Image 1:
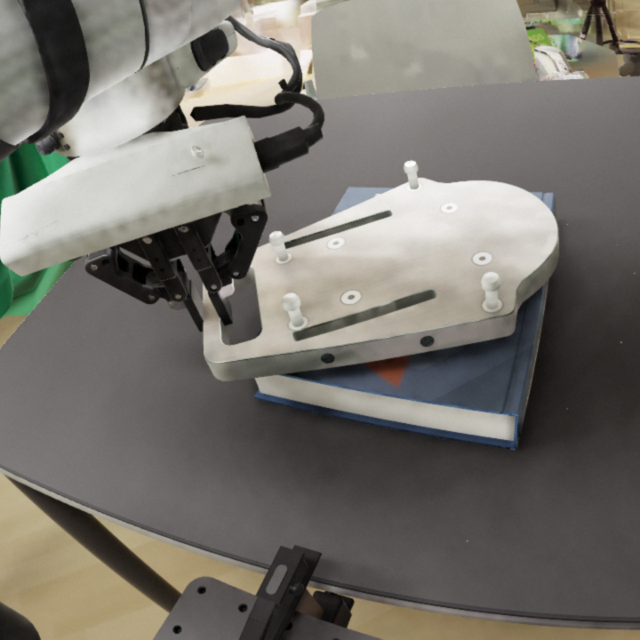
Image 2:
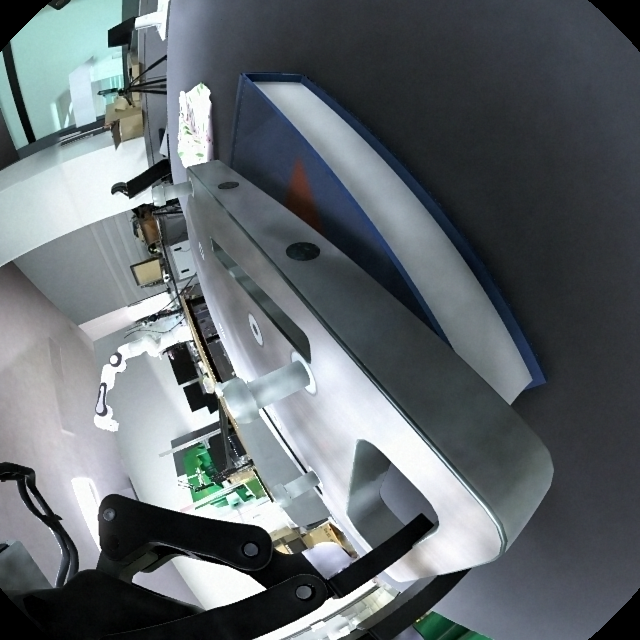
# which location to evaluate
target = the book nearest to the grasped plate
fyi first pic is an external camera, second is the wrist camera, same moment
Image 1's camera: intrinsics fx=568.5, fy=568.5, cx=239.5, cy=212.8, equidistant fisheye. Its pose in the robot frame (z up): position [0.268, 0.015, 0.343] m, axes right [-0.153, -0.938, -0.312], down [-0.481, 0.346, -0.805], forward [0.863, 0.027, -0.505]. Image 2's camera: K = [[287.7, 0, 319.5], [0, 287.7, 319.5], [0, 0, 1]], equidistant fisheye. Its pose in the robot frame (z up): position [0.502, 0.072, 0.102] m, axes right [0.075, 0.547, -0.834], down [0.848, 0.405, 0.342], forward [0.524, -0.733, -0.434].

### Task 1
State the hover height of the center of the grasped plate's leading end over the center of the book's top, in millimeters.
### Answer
10 mm
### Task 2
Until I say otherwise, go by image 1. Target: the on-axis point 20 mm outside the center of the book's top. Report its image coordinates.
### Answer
[398, 252]
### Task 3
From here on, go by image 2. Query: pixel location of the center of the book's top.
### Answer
[280, 330]
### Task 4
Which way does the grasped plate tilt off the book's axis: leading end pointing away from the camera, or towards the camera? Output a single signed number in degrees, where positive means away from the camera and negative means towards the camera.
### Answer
-1
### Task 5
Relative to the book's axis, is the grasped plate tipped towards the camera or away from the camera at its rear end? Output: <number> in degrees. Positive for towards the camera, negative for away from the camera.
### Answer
-1
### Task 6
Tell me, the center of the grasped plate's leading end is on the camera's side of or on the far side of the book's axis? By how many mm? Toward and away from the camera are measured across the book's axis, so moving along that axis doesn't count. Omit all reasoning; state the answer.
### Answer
camera's side, 22 mm
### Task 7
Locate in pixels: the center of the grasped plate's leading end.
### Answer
[276, 331]
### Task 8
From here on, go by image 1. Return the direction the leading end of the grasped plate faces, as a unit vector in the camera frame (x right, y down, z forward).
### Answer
[0.31, 0.81, 0.49]
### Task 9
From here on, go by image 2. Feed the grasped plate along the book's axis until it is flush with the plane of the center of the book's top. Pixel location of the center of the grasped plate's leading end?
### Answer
[290, 326]
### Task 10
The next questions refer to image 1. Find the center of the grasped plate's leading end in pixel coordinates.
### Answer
[385, 279]
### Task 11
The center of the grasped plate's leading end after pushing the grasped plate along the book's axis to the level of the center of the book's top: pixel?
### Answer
[387, 288]
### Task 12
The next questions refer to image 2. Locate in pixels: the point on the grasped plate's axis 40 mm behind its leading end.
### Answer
[212, 358]
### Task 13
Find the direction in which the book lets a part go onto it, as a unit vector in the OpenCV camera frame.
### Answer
[0.83, -0.34, 0.43]
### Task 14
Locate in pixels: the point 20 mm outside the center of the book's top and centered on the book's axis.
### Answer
[253, 341]
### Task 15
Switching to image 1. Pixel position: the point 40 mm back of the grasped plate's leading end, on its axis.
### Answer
[376, 238]
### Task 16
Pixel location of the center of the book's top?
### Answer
[401, 271]
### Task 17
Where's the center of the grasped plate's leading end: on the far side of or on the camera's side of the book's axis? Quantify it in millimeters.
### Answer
camera's side, 17 mm
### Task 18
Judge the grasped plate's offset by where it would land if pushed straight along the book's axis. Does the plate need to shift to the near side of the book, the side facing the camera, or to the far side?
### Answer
far
